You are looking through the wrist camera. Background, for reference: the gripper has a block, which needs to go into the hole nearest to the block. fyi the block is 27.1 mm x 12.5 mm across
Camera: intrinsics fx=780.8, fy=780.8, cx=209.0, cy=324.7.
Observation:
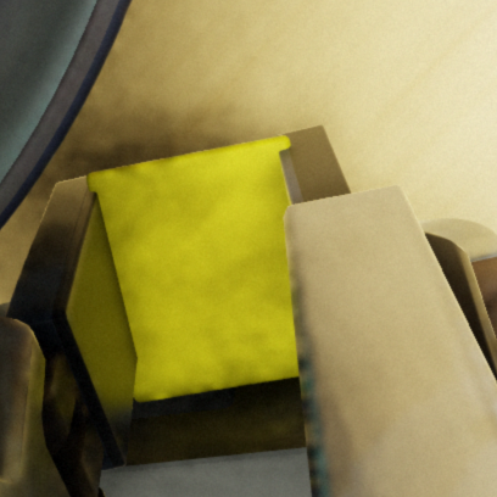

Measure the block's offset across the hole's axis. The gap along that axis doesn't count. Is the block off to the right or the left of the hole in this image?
The right
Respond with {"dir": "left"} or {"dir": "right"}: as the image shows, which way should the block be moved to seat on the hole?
{"dir": "left"}
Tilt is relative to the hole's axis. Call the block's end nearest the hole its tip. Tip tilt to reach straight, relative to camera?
12° away from the camera.
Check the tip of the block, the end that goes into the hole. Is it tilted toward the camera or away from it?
Toward the camera
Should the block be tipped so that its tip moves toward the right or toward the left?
Its tip should move toward the right.
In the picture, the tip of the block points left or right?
left
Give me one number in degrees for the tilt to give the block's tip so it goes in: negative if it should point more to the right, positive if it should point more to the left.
-3°
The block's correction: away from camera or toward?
Away from the camera.
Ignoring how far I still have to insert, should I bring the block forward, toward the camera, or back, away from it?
I should bring it back.
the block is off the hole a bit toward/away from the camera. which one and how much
toward, 7 mm
